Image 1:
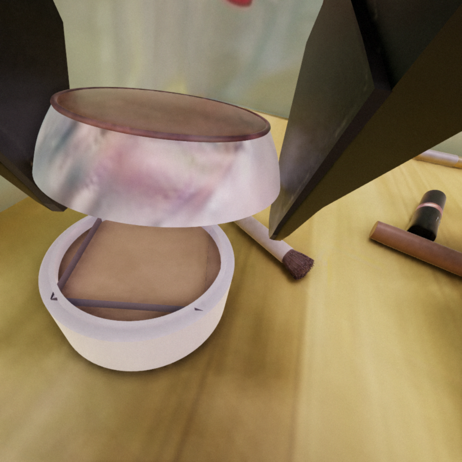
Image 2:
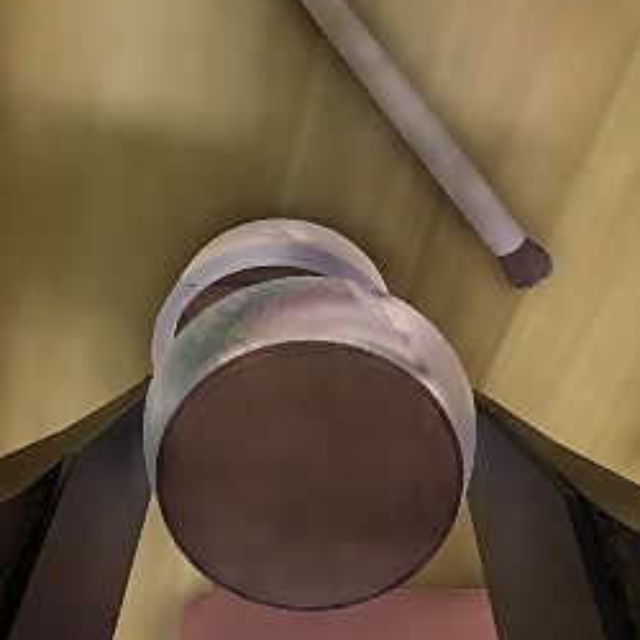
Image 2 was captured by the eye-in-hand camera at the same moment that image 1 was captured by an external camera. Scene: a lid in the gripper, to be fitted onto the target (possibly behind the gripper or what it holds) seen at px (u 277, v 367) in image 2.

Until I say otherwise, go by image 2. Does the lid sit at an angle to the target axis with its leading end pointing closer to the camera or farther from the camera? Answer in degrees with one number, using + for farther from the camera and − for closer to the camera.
+7.1
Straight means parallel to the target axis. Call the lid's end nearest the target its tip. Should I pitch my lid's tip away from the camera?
No.
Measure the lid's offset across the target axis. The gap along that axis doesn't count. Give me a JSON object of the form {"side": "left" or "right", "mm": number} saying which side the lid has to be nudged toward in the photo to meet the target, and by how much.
{"side": "left", "mm": 9}
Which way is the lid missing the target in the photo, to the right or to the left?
It's missing it to the right.
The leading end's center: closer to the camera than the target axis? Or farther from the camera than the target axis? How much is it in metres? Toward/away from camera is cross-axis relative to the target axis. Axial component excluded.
0.006 m closer
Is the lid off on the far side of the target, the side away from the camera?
No
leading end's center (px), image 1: (170, 164)
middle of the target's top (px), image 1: (145, 249)
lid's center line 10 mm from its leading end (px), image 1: (170, 134)
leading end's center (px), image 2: (309, 436)
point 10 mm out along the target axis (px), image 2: (275, 386)
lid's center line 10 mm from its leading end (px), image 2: (309, 462)
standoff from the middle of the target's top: 0.037 m
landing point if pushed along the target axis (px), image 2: (310, 352)
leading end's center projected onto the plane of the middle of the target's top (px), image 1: (171, 243)
